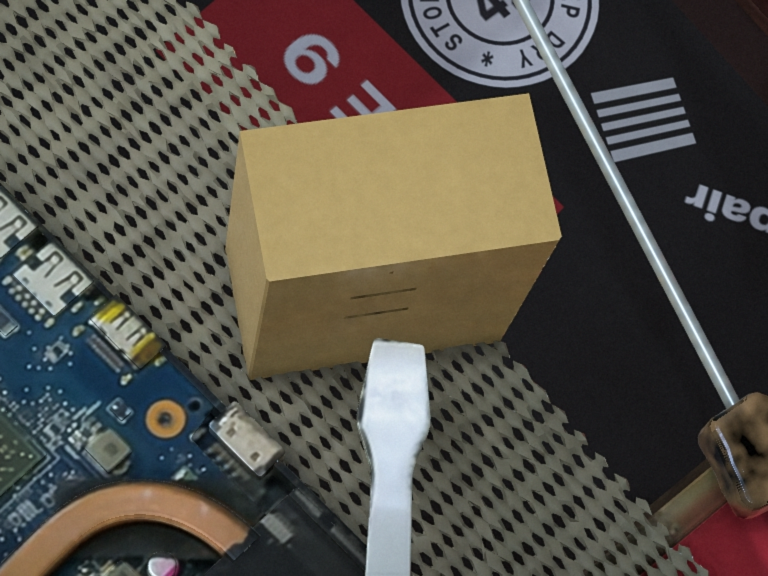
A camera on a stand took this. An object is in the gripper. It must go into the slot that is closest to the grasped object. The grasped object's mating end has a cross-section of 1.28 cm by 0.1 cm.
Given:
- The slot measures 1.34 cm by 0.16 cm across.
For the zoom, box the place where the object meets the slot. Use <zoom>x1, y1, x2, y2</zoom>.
<zoom>230, 216, 590, 576</zoom>
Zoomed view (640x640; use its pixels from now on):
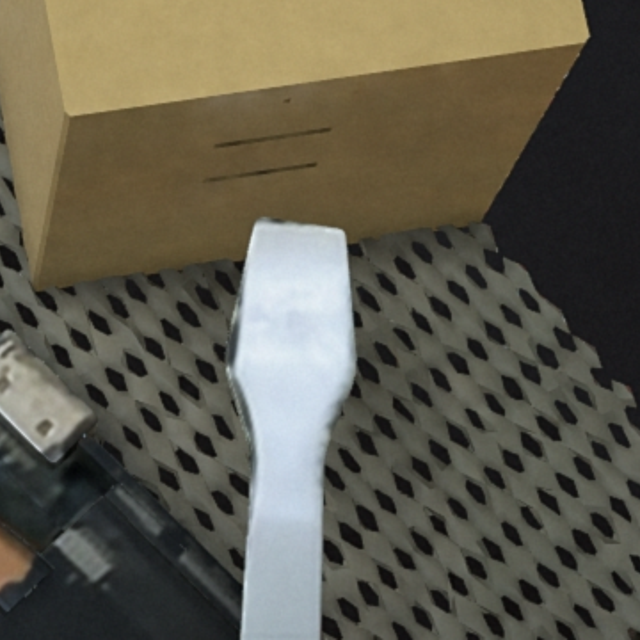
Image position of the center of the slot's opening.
(272, 137)
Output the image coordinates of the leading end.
(299, 218)
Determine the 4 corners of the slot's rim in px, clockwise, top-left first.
(214, 144), (332, 126), (331, 131), (212, 148)
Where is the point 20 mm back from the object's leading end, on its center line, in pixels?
(292, 397)
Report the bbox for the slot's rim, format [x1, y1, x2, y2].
[212, 126, 332, 148]
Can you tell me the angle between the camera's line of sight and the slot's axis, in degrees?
73
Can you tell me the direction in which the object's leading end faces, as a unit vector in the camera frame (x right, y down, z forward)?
[0.04, -0.94, 0.33]
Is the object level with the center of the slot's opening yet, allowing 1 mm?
no
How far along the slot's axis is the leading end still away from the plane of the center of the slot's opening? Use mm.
10.6 mm
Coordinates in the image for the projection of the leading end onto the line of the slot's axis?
(290, 228)
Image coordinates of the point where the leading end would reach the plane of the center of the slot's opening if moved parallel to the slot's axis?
(280, 126)
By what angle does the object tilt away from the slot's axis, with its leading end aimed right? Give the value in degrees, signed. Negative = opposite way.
13
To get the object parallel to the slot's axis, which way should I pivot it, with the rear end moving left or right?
right
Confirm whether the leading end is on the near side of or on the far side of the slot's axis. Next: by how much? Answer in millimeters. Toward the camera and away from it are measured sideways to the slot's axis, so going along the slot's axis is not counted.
3.5 mm to the near side
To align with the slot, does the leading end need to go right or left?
left
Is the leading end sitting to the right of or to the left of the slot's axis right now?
right
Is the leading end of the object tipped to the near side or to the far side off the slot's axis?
far side
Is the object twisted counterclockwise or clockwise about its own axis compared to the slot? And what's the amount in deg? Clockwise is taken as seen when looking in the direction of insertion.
9 degrees counterclockwise
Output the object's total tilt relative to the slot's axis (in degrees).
13
